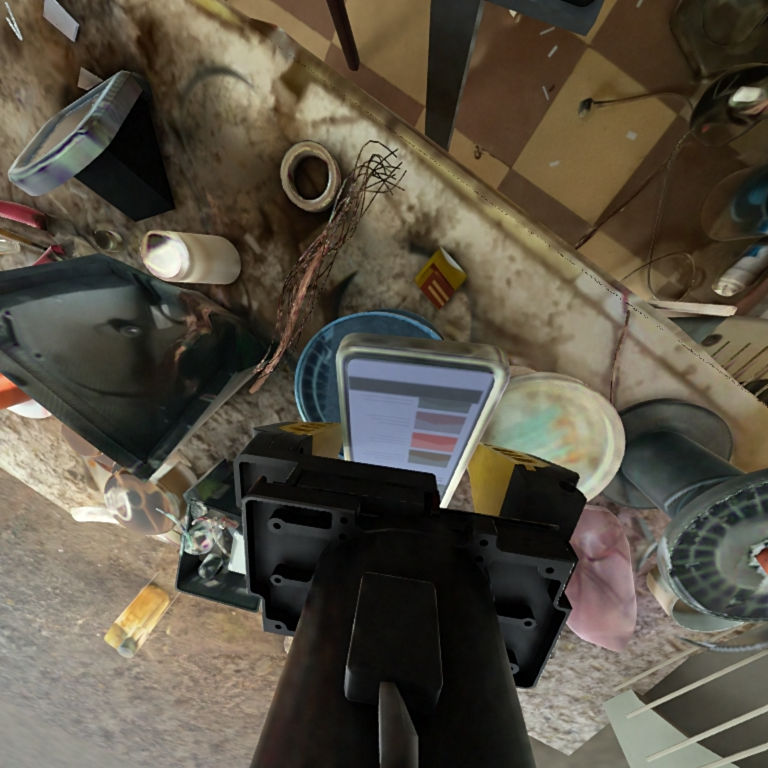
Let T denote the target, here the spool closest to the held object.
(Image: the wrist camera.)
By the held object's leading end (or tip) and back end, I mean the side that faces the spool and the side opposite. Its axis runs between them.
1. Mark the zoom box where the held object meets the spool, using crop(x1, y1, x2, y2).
crop(150, 130, 600, 580)
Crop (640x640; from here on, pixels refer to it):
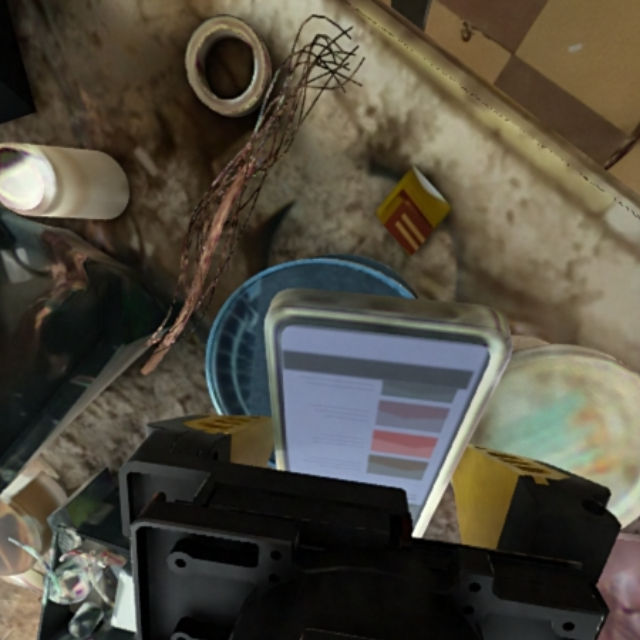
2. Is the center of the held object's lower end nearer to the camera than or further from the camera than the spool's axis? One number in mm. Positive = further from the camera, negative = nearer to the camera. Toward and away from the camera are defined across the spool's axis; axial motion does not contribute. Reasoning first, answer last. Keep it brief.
Leading end at (362, 440), spool at (322, 378)
Gap along the axis ≈ 40.4 mm
Pushed straight on, it lands at (365, 402)
Its miss has a component of 14.3 px further from the camera
Scale that way ≈ 1.64 px/mm
Offset = 14.3 / 1.64 = 8.7 mm
So: 8.7
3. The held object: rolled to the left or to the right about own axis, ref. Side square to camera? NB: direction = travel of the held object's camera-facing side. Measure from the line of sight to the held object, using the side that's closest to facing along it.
Right
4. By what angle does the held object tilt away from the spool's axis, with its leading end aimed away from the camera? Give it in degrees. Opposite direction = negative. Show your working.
If it were straight, the held object would be seen about 31° from end-on
It's seen about 58° from end-on
Its back end leans 58 - 31 = 27° further from the camera, so its leading end points nearer to the camera
So: -27
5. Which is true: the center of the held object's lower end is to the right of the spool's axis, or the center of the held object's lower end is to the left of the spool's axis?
Right
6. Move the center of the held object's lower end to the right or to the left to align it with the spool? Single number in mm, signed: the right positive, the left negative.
-26.4
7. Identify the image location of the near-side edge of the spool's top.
(343, 263)
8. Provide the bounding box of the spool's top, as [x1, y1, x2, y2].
[211, 264, 438, 473]
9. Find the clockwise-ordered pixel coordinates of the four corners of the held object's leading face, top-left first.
(261, 281), (516, 309), (416, 524), (287, 505)
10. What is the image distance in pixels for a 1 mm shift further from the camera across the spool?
1.7
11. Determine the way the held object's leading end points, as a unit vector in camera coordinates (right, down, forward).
[0.14, -0.72, 0.68]
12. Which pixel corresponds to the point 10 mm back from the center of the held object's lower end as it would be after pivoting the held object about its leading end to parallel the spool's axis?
(361, 452)
